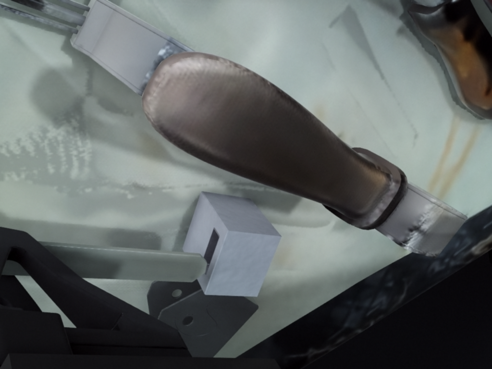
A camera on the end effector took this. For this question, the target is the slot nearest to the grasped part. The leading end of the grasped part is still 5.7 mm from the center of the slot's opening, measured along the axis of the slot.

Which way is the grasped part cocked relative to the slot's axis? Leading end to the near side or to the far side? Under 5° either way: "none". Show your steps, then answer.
If it were straight, the grasped part would be seen about 65° from end-on
It's seen about 63° from end-on
Its back end leans 65 - 63 = 2° to the near side, so its leading end points to the far side
Answer: none
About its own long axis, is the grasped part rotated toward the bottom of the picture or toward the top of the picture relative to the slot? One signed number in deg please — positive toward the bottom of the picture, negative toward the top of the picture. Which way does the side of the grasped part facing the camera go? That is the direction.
4
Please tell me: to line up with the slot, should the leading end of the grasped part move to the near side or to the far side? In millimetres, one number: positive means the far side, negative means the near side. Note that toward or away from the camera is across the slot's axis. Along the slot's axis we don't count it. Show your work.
Leading end at (206, 268), slot at (210, 251)
Gap along the axis ≈ 5.7 mm
Pushed straight in, it lands at (217, 268)
Its miss has a component of 8.9 px to the near side
Scale that way ≈ 0.92 px/mm
Offset = 8.9 / 0.92 = 9.7 mm
Answer: 9.7
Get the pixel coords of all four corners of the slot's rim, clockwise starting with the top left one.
(213, 228), (219, 237), (206, 273), (201, 264)
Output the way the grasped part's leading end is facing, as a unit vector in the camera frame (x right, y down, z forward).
[0.85, 0.14, 0.50]
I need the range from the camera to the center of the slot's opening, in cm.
23.4 cm
